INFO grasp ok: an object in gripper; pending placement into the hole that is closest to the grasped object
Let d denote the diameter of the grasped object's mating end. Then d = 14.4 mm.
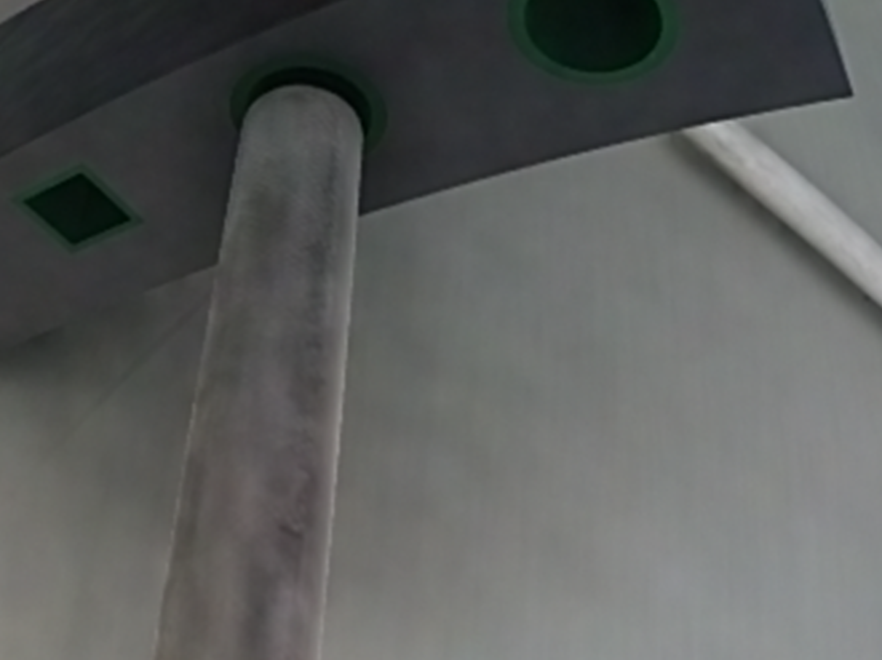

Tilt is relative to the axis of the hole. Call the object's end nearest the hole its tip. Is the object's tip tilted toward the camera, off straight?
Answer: No.
